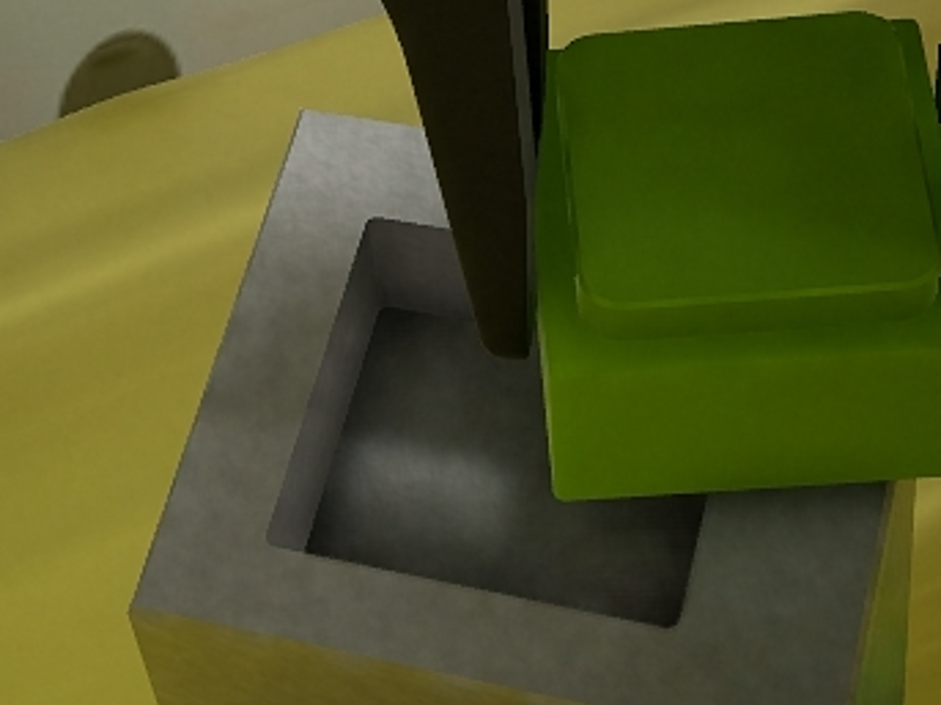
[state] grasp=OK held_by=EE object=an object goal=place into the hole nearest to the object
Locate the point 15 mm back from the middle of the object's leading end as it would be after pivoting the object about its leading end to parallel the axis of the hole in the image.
x=737, y=220

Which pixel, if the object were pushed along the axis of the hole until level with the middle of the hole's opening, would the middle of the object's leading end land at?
x=731, y=330

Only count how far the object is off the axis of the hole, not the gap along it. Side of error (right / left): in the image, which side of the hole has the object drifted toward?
Right

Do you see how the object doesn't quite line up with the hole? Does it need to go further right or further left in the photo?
It needs to go further left.

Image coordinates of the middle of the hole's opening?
x=513, y=410

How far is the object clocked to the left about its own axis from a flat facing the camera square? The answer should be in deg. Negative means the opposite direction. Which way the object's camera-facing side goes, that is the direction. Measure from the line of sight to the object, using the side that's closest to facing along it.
-9

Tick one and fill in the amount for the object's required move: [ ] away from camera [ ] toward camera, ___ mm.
Toward camera, 7.9 mm

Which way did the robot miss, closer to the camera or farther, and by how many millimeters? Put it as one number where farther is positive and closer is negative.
+7.9 mm

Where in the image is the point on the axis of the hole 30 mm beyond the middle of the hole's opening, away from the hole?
x=498, y=199

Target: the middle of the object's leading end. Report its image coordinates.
x=732, y=324

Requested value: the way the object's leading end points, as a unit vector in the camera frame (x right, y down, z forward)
[0.17, 0.57, 0.80]

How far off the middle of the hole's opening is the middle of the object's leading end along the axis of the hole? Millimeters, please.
0.8 mm

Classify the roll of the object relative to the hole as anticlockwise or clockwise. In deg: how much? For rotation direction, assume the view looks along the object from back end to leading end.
17 degrees anticlockwise

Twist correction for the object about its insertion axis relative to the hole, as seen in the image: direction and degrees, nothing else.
clockwise 17°

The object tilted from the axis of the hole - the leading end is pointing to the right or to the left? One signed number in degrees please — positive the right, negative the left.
0
